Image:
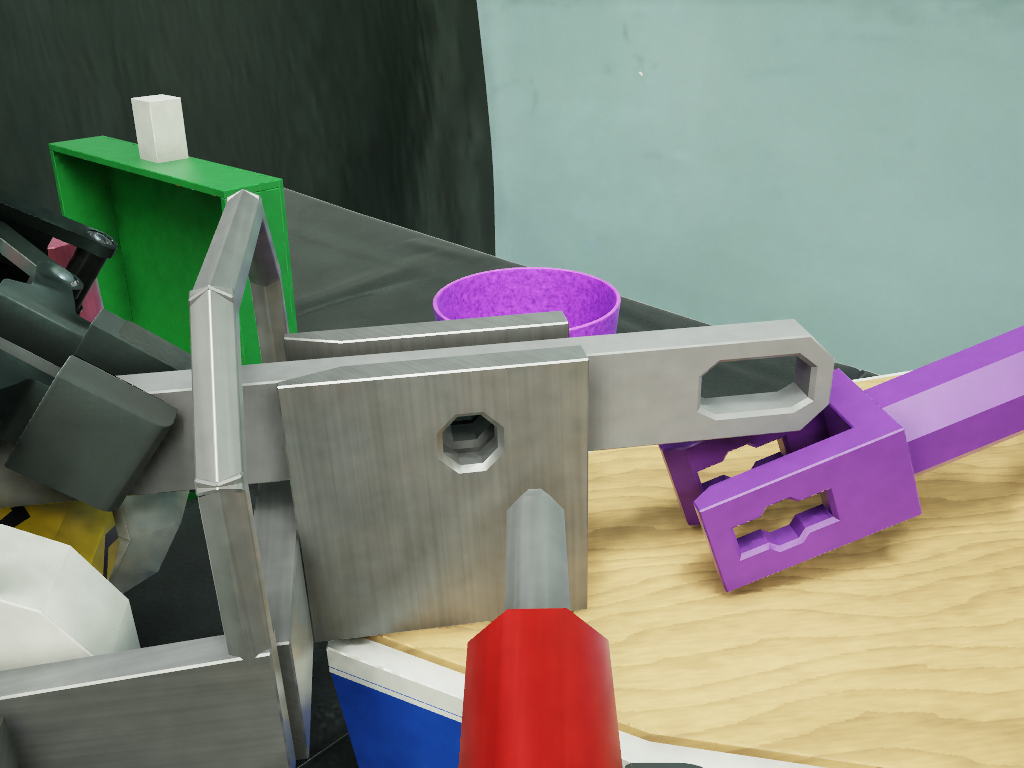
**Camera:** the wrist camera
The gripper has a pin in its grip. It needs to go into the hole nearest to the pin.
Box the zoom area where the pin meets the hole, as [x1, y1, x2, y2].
[350, 310, 670, 630]
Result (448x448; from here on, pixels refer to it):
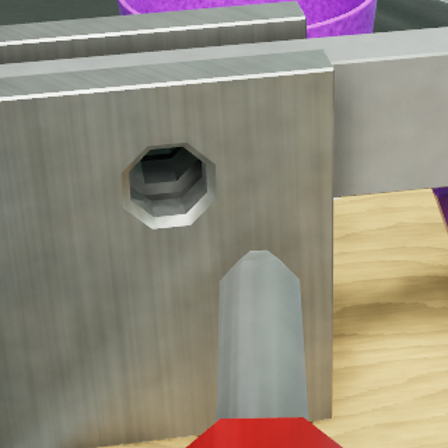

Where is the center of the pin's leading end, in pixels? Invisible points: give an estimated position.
(259, 266)

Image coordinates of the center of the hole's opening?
(169, 185)

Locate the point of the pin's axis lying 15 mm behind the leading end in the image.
(261, 355)

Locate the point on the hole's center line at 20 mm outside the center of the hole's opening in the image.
(190, 277)

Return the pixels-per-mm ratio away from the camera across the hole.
7.3

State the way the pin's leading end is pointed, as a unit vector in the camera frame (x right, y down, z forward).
[0.01, -0.45, 0.89]

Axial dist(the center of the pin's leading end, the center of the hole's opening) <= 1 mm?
No

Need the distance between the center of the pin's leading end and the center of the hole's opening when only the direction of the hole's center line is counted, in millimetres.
22.7

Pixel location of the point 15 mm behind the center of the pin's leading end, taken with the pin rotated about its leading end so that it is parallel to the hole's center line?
(286, 351)

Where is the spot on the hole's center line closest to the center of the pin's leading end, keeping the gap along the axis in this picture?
(193, 291)

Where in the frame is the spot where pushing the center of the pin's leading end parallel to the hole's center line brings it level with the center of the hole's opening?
(227, 163)

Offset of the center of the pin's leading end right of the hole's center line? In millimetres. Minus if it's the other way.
7.2

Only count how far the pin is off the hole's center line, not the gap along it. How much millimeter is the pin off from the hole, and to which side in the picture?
7.2 mm to the right

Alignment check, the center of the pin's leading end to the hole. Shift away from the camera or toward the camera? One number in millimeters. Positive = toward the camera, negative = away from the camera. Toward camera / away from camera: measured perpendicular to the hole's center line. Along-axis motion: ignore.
-0.9

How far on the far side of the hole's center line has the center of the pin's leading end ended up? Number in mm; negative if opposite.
-0.9

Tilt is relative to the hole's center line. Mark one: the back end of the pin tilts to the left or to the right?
left

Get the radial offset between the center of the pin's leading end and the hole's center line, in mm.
7.3
